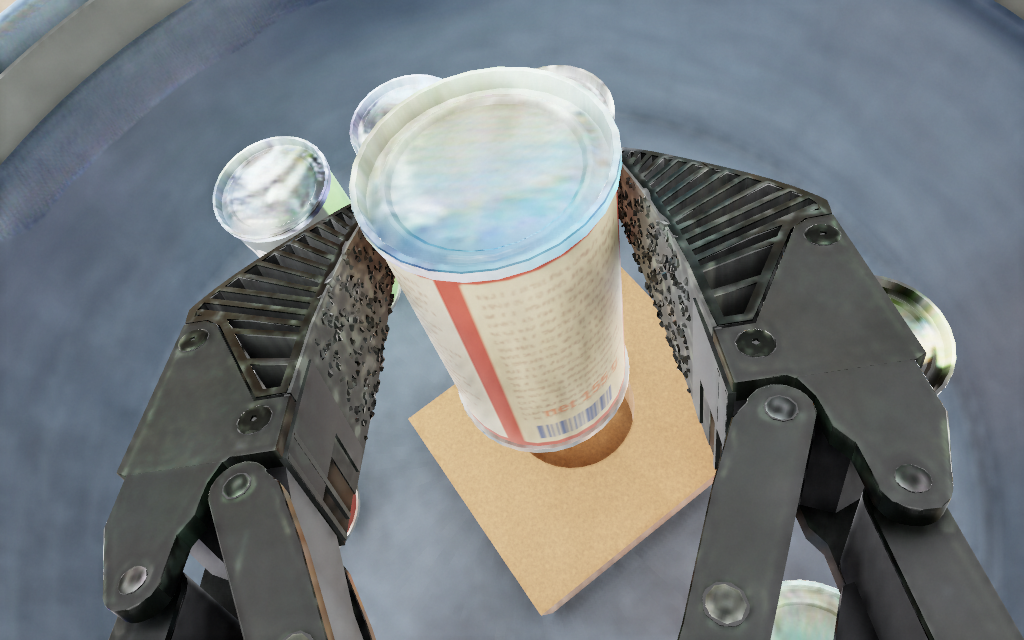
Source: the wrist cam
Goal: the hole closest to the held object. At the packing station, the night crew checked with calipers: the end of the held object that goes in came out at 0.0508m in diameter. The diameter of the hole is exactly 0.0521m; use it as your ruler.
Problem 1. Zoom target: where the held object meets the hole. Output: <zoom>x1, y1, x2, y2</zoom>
<zoom>270, 90, 820, 640</zoom>
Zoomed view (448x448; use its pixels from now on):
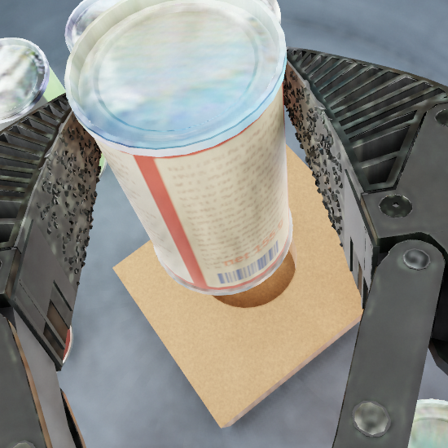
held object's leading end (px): (221, 228)
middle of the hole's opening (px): (245, 256)
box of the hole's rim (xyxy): [194, 208, 296, 307]
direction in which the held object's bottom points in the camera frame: [0.17, 0.51, 0.84]
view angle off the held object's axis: 28 degrees
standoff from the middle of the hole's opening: 81 mm
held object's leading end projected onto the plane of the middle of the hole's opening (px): (238, 280)
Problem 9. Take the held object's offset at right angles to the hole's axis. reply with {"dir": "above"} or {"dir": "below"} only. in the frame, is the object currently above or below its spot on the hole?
{"dir": "below"}
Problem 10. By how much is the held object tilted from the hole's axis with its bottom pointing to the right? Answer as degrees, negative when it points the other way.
+1
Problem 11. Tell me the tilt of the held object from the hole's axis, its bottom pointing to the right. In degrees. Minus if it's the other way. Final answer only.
+1
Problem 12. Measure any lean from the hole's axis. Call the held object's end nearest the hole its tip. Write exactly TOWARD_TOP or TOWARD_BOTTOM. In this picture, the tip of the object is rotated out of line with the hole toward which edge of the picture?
TOWARD_BOTTOM
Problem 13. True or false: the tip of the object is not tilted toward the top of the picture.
True
